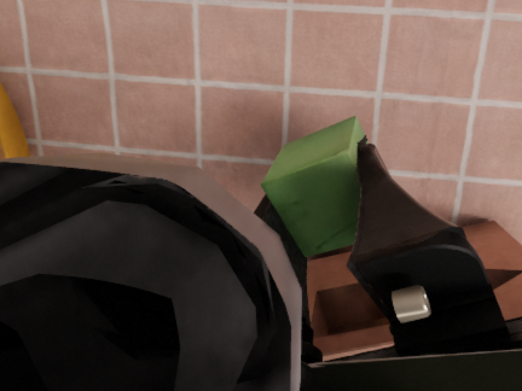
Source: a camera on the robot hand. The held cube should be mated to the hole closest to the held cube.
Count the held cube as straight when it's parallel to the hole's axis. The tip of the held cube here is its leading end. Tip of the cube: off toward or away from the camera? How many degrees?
Away, 13°

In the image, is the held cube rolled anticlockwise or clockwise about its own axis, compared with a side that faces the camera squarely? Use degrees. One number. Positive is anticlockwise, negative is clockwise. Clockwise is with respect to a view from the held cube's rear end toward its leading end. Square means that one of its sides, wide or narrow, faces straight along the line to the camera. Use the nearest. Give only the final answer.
-22

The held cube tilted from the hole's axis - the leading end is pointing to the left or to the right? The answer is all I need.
right

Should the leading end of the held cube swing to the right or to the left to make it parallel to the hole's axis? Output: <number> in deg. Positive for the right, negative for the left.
-12

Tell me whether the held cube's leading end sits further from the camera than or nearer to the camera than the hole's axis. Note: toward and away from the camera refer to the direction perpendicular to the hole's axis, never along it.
further

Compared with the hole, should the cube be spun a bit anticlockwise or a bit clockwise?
anticlockwise

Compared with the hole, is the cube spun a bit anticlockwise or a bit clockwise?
clockwise

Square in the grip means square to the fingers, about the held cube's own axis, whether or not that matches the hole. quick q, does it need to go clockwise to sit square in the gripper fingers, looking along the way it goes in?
no

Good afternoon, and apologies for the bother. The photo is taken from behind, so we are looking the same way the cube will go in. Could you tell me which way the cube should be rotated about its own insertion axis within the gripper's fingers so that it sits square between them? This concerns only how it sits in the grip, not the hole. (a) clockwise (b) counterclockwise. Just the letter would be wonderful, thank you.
b
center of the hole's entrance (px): [352, 304]
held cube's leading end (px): [349, 220]
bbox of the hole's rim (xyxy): [306, 276, 399, 339]
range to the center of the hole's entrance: 16.1 cm
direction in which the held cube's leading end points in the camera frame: [0.44, 0.80, 0.41]
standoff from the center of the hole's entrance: 0.036 m
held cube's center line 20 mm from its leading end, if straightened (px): [336, 173]
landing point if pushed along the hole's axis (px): [369, 297]
